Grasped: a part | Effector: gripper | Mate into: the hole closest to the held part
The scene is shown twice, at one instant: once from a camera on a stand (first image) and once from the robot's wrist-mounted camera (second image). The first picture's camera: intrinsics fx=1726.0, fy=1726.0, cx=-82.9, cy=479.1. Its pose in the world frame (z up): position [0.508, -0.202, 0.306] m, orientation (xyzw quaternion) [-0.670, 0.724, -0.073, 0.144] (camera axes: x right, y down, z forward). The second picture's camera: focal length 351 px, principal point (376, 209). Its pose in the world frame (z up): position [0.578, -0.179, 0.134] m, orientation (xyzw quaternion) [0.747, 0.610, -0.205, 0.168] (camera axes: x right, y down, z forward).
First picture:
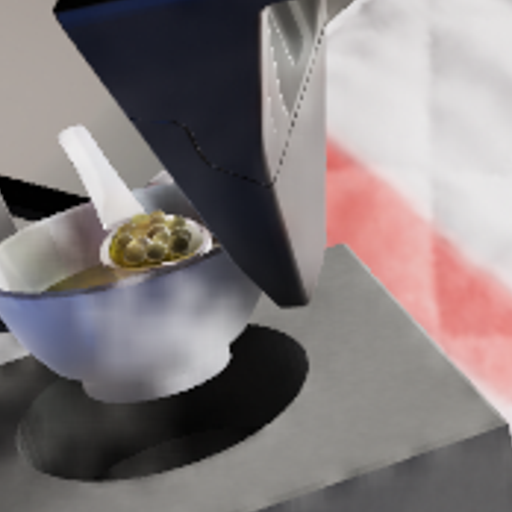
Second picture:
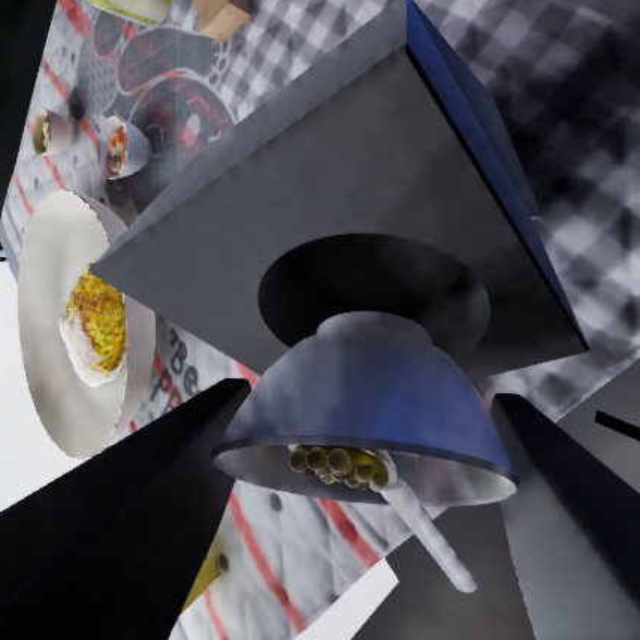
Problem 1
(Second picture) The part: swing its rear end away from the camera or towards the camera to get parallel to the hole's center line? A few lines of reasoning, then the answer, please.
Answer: Leading end at (373, 341)
20 mm back along its center line: (362, 480)
If it were straight, that would be at (363, 477)
The difference has a component of 4.7 px away from the camera
At about 2.28 px/mm, that's 4.7 / 2.28 = 2.1 mm
Its rear end leans asin(2.1 / 20) = 6° that way, so its leading end points towards the camera
Final answer: Towards
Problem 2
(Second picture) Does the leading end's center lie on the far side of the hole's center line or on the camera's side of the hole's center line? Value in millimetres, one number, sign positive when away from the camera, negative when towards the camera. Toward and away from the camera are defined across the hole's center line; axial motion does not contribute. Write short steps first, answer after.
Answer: The second picture: leading end at (373, 341), hole at (372, 318)
The first picture: leading end at (156, 370), hole at (159, 397)
Let g be the gap along the axis, d the offset away from the second picture's camera, and s the offset to the right in the second picture
s ≈ 0.6 mm
In the second picture it looks 3.9 mm out along the axis: 0.82 g + 0.57 d = 3.9
In the first picture it looks 0.8 mm across the axis (right is positive): 0.56 d - 0.83 s = 0.8
Solving: g = 3.1 mm, d = 2.3 mm
Final answer: 2.3
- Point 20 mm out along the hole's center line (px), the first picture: (118, 270)
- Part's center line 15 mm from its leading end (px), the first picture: (131, 269)
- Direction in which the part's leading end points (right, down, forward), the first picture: [0.28, 0.88, 0.38]
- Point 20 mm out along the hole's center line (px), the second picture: (361, 444)
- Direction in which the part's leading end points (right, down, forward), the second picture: [0.07, -0.69, 0.72]
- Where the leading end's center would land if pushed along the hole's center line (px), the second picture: (374, 326)
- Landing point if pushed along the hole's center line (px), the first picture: (162, 389)
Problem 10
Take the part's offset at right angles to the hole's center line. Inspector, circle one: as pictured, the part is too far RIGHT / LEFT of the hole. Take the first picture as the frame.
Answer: Right
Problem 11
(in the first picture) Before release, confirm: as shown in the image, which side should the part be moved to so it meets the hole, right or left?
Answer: Left
